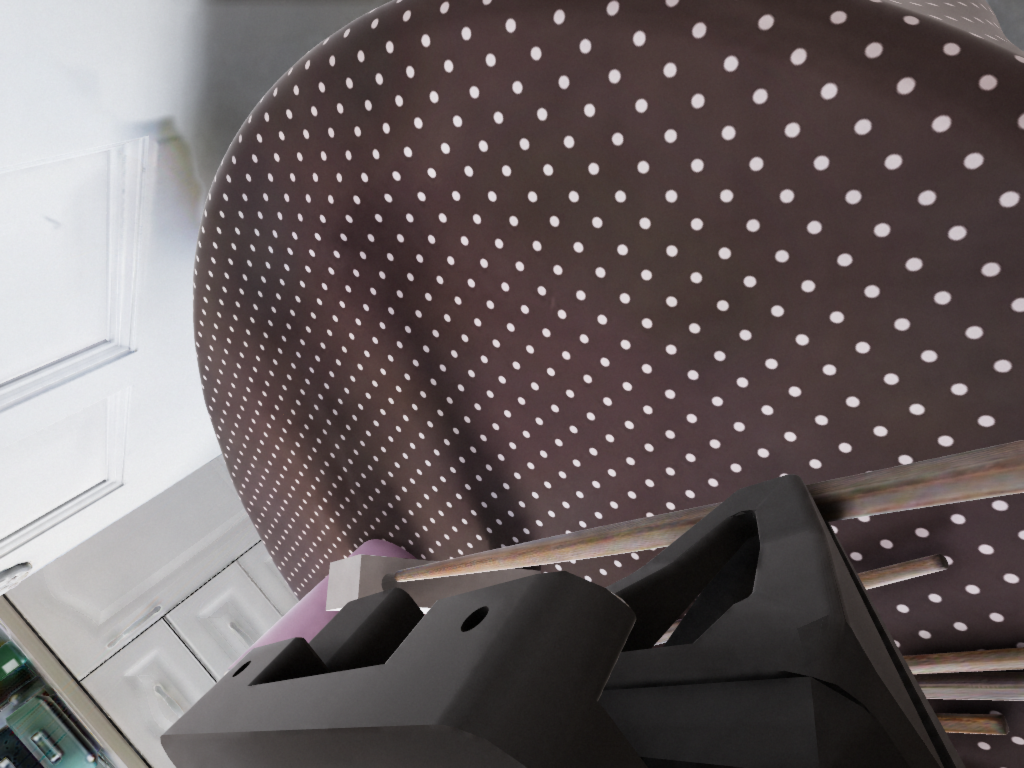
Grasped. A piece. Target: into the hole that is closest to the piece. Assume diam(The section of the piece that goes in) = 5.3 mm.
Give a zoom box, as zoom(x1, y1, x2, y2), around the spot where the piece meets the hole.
zoom(360, 520, 460, 620)
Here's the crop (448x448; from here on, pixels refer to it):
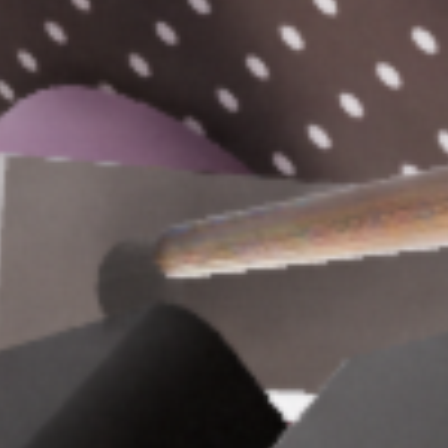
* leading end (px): (174, 251)
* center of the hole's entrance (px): (140, 285)
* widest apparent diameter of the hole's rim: 102 px
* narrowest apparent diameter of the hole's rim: 87 px
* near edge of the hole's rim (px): (96, 295)
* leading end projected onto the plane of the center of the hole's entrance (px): (154, 256)
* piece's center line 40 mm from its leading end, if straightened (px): (408, 201)

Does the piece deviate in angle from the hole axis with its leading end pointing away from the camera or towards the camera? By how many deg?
away, 4.0°

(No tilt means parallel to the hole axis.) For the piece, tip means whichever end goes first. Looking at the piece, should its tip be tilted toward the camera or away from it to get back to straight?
toward

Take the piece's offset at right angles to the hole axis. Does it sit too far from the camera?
Yes.
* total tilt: 4.0°
